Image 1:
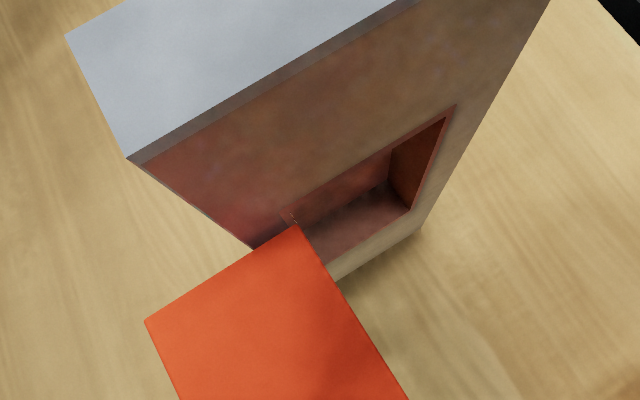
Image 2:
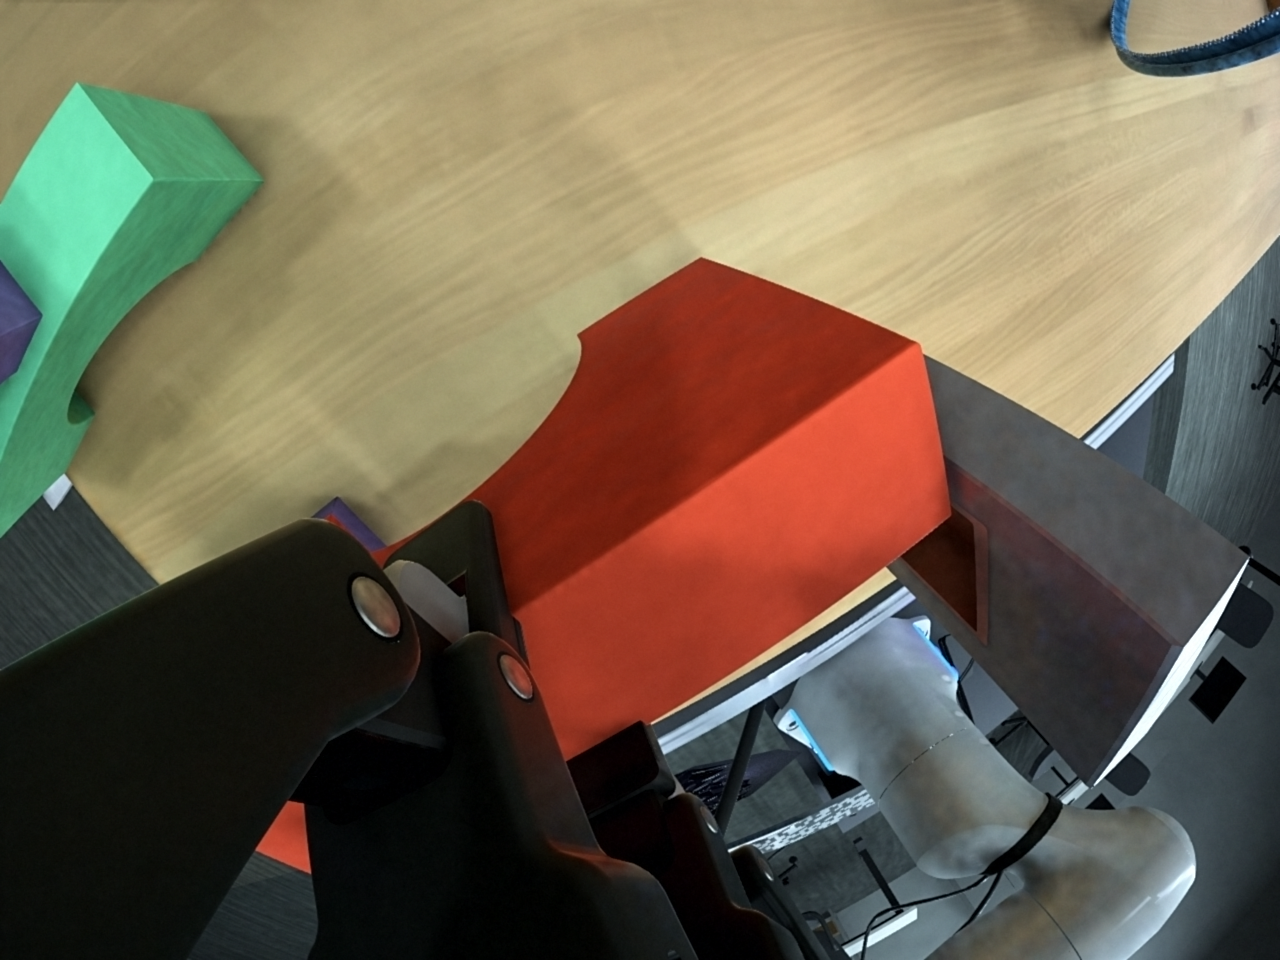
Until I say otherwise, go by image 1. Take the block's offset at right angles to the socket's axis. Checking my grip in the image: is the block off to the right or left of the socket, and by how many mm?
Left, 37 mm
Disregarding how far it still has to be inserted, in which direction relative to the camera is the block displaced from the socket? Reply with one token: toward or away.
away
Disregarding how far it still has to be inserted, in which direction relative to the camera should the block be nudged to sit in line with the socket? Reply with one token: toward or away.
toward
